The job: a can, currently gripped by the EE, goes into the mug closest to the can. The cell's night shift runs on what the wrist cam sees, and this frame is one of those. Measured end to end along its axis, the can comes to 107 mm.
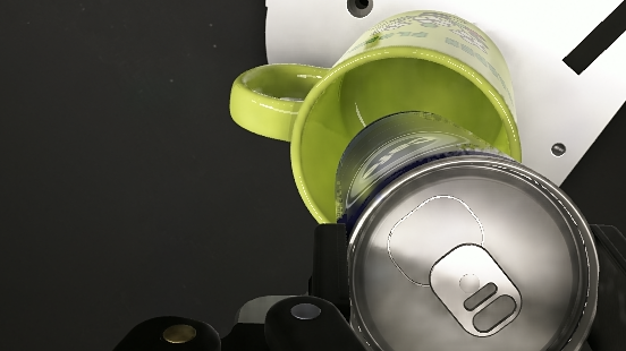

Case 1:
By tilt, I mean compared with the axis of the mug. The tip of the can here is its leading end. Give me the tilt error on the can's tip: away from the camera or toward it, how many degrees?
Away from the camera, 14°
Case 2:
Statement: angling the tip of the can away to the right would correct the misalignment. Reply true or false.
true
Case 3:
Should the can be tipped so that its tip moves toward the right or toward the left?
Its tip should move toward the right.
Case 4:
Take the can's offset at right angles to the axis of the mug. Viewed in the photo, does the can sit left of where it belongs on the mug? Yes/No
No
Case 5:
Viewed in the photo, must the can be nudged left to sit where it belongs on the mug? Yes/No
Yes
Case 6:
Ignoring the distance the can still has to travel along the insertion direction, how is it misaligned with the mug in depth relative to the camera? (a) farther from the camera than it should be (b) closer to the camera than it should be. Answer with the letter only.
b
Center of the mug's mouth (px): (401, 160)
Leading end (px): (411, 186)
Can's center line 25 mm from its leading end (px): (420, 202)
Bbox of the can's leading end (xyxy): [335, 111, 487, 260]
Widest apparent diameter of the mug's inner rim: 215 px
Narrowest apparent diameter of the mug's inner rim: 198 px
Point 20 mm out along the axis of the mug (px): (395, 179)
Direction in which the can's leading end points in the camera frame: [0.03, -0.13, 0.99]
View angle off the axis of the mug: 20°
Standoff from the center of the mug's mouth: 34.9 mm
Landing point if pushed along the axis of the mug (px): (420, 152)
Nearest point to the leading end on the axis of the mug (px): (390, 195)
